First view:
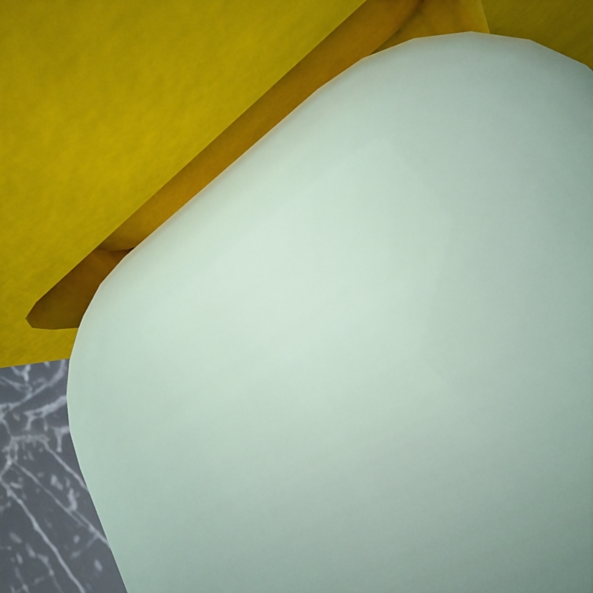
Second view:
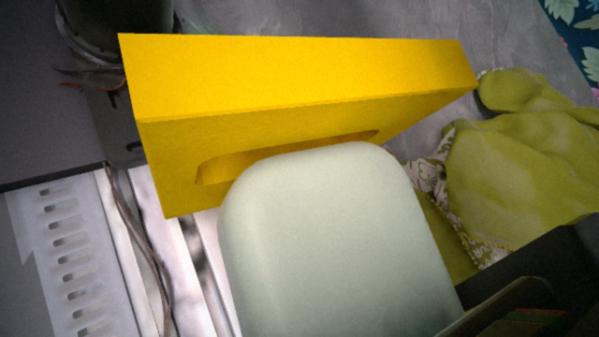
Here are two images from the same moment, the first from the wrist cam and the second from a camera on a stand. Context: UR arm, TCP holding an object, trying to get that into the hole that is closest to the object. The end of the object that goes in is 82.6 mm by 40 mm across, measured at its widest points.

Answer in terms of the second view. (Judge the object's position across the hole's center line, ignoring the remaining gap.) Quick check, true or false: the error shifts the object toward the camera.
True
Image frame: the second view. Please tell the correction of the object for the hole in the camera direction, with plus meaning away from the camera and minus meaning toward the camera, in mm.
+1.6 mm
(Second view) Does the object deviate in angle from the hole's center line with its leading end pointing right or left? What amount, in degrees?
Left, 0.6°
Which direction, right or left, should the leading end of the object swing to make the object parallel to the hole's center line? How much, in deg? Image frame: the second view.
Right, 0.6°
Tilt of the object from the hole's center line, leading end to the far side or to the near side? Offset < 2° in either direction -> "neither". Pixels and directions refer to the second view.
neither
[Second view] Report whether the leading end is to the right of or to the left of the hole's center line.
Right
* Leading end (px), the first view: x=268, y=195
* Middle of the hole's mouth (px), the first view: x=257, y=199
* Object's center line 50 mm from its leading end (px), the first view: x=434, y=496
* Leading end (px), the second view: x=301, y=158
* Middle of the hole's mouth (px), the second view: x=291, y=157
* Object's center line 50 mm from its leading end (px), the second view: x=338, y=269
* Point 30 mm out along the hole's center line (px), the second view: x=310, y=220
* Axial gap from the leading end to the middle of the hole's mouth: 0.0023 m
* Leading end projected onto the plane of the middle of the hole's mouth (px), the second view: x=300, y=153
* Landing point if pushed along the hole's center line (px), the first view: x=261, y=183
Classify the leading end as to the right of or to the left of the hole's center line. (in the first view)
Right
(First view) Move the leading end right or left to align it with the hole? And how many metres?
Left, 0.0018 m
